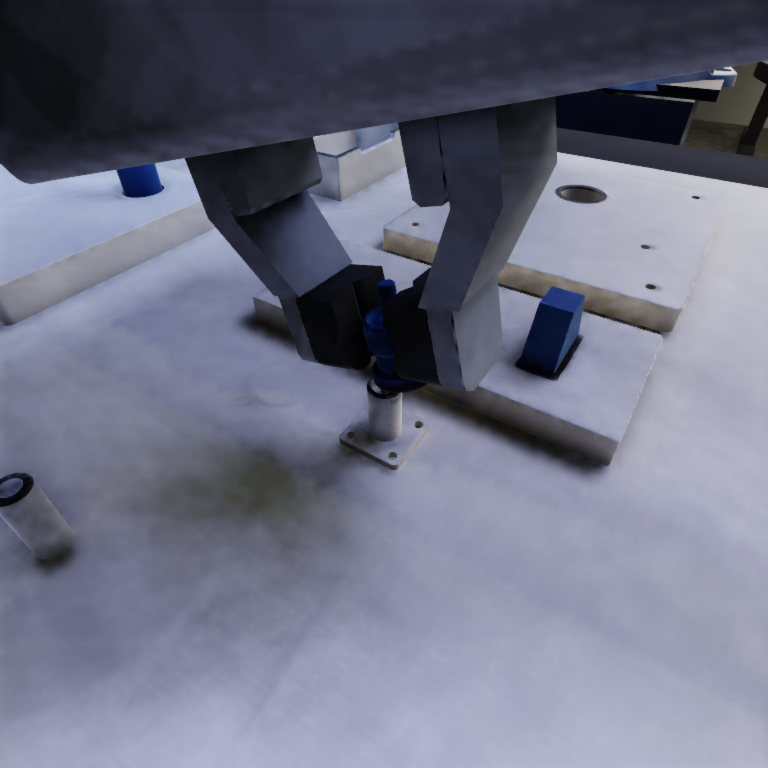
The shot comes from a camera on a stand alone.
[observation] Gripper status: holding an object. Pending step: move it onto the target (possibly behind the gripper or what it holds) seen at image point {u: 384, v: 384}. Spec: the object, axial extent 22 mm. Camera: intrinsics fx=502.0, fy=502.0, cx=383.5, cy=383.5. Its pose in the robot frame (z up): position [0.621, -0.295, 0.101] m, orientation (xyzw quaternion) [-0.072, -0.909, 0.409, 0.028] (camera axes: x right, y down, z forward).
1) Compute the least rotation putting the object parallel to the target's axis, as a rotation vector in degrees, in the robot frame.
[-11, -10, 0]
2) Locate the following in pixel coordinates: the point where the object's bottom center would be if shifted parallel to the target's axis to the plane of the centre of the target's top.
(405, 396)
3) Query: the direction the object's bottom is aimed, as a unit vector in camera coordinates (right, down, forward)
[0.21, 0.83, 0.52]
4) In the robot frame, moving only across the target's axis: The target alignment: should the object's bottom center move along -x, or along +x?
+x
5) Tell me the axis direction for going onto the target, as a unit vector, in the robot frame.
[0.00, 0.00, -1.00]
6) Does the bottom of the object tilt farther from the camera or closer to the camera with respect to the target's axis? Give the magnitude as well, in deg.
Closer, 9 degrees
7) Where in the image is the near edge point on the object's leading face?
(405, 393)
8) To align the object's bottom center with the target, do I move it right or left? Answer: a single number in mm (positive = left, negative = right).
5
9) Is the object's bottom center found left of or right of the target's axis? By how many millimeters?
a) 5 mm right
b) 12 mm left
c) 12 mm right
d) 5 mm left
a
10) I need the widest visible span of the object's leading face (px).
65 px
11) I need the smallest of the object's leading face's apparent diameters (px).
34 px
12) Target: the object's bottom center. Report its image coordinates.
(405, 375)
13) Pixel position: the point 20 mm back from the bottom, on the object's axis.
(387, 291)
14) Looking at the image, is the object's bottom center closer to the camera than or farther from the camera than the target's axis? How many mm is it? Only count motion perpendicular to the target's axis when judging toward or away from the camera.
Closer, 4 mm
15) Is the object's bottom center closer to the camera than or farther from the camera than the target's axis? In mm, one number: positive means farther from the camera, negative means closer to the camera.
-4
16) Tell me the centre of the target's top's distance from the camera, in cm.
11.7 cm
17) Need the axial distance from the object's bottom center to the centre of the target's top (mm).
6 mm
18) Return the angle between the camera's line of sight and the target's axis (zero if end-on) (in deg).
48 degrees
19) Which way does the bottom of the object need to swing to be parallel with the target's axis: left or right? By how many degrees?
Left, 12 degrees
